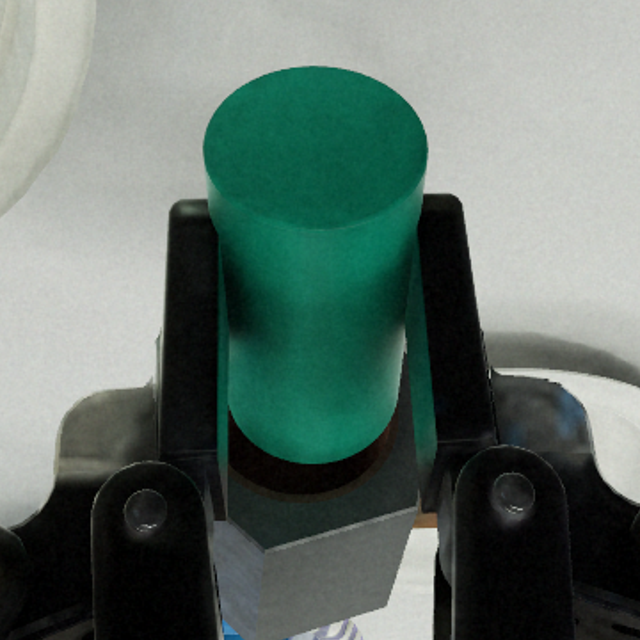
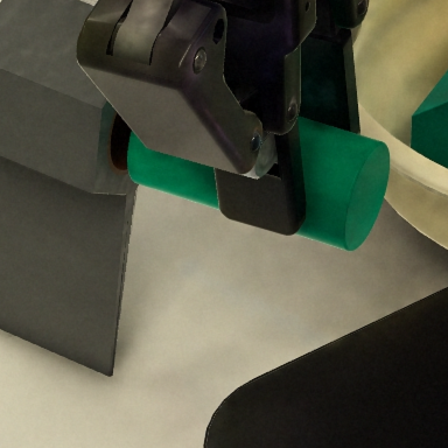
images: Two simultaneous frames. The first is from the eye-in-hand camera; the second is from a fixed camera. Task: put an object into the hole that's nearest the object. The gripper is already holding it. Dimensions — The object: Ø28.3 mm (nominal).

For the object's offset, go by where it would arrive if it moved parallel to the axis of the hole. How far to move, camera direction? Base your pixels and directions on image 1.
2.3 mm toward the camera.
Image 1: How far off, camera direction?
2.3 mm too far from the camera.
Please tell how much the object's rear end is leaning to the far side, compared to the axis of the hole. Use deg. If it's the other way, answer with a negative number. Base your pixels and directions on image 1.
-2
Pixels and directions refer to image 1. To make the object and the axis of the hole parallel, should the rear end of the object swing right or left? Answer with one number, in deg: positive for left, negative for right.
-4
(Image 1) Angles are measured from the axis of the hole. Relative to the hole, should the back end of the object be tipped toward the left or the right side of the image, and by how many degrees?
Toward the right side, 4 degrees
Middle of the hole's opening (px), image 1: (299, 410)
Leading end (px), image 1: (312, 386)
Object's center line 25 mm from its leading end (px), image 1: (313, 299)
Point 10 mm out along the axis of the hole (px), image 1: (304, 377)
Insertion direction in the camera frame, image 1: [-0.10, 0.67, 0.73]
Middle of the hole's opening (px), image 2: (141, 113)
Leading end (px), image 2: (151, 129)
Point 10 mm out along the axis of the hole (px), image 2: (175, 127)
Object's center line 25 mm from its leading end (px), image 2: (241, 157)
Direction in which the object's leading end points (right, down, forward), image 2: [-0.89, -0.29, 0.36]
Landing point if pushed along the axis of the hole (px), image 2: (138, 124)
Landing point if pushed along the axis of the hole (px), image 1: (310, 399)
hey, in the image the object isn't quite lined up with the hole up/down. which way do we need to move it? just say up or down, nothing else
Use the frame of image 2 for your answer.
up
